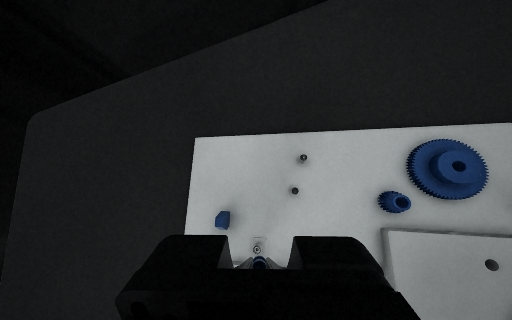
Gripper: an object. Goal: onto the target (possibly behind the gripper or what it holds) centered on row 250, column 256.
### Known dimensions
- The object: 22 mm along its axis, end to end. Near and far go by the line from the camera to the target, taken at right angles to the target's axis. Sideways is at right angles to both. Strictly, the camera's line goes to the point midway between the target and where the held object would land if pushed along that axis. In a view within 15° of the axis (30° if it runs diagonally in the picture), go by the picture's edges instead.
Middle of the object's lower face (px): (259, 264)
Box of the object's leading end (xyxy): [251, 255, 267, 273]
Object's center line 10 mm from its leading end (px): (259, 267)
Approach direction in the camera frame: [0.20, 0.21, 0.96]
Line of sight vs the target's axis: 20.2°
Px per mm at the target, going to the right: 1.0
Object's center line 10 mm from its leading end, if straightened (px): (257, 268)
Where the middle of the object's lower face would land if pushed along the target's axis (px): (263, 255)
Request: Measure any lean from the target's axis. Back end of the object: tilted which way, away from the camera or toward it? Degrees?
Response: Toward the camera, 9.8°
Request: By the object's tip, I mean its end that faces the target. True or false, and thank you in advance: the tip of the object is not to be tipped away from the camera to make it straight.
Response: True
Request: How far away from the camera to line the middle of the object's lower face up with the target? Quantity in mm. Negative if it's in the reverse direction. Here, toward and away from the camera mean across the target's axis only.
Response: -1.1
